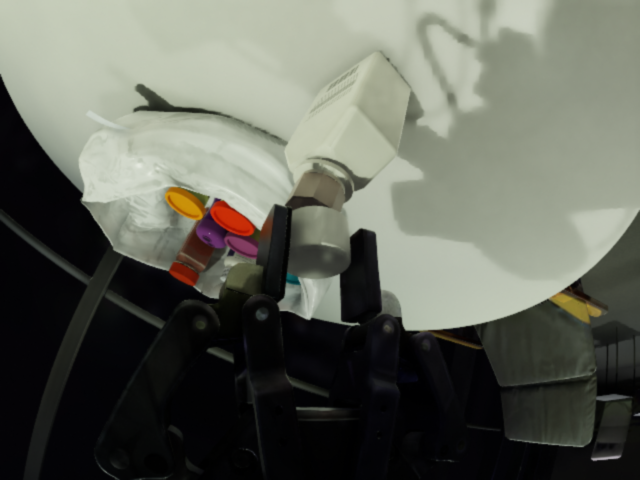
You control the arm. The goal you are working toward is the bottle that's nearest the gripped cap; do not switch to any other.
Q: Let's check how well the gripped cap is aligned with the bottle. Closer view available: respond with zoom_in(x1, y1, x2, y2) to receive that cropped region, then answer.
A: zoom_in(250, 160, 380, 290)
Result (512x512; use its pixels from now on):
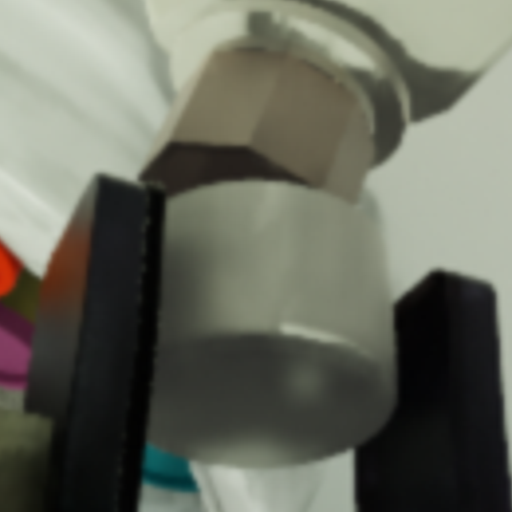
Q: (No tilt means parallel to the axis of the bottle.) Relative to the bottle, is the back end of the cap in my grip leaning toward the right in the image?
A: Yes
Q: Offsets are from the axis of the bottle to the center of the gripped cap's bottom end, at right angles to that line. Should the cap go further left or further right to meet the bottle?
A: left
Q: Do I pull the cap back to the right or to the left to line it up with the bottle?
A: left
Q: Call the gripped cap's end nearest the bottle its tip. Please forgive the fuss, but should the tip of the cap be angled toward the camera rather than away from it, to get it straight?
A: Yes
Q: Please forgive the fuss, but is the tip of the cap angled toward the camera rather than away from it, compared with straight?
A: No
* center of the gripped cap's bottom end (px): [255, 268]
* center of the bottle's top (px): [238, 211]
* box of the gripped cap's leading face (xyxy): [120, 180, 389, 341]
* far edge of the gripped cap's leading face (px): [230, 340]
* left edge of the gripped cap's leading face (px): [122, 248]
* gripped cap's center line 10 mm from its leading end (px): [255, 343]
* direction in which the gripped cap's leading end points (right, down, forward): [-0.01, -0.83, 0.56]
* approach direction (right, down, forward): [0.31, -0.83, 0.46]
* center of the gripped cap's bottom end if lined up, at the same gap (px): [219, 255]
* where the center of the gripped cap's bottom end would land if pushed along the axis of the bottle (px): [273, 223]
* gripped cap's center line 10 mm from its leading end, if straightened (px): [225, 343]
